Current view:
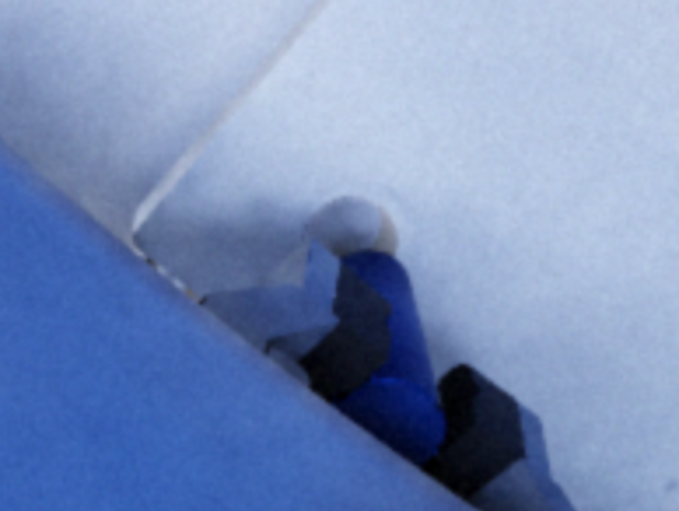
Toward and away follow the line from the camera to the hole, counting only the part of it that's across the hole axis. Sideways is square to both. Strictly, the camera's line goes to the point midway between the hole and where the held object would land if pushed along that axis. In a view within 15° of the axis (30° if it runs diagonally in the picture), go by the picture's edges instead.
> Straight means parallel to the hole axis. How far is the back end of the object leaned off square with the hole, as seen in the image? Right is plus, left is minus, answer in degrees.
-8.5°
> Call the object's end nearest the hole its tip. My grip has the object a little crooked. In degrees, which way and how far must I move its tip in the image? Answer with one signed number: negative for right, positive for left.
8.5°
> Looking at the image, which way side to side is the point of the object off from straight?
Right
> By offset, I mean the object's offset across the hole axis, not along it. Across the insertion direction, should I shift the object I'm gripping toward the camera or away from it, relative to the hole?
I should shift it toward the camera.
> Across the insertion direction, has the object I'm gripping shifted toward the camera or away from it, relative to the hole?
It has shifted away from the camera.
